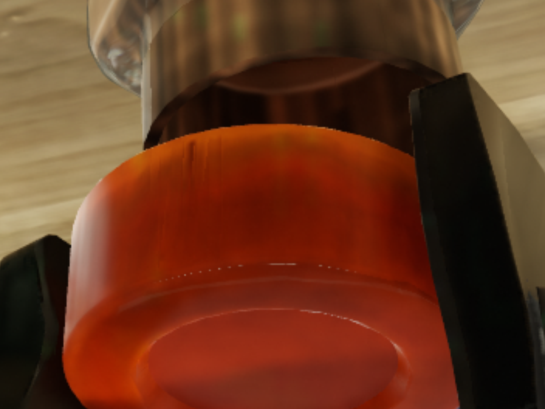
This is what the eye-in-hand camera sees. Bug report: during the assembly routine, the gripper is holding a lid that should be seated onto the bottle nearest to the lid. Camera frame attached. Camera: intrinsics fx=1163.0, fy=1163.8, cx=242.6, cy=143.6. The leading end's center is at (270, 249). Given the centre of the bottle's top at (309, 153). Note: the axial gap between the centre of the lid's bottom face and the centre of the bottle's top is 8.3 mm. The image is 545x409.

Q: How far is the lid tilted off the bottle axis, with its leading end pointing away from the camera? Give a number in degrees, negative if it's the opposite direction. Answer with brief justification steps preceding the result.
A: Leading end at (270, 249)
10 mm back along its center line: (271, 327)
If it were straight, that would be at (277, 330)
The difference has a component of 3.3 px toward the camera
At about 4.09 px/mm, that's 3.3 / 4.09 = 0.8 mm
Its tail end leans asin(0.8 / 10) = 5° that way, so its leading end points away from the camera
Answer: 5
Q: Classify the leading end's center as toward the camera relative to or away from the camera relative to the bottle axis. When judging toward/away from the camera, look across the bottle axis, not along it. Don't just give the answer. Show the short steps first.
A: Leading end at (270, 249), bottle at (309, 153)
Gap along the axis ≈ 8.3 mm
Pushed straight on, it lands at (265, 187)
Its miss has a component of 29.4 px away from the camera
Scale that way ≈ 4.81 px/mm
Offset = 29.4 / 4.81 = 6.1 mm
Answer: away
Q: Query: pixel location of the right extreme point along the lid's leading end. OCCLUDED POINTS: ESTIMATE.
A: (470, 240)
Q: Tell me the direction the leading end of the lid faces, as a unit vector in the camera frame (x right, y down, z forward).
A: [0.01, -0.78, 0.63]
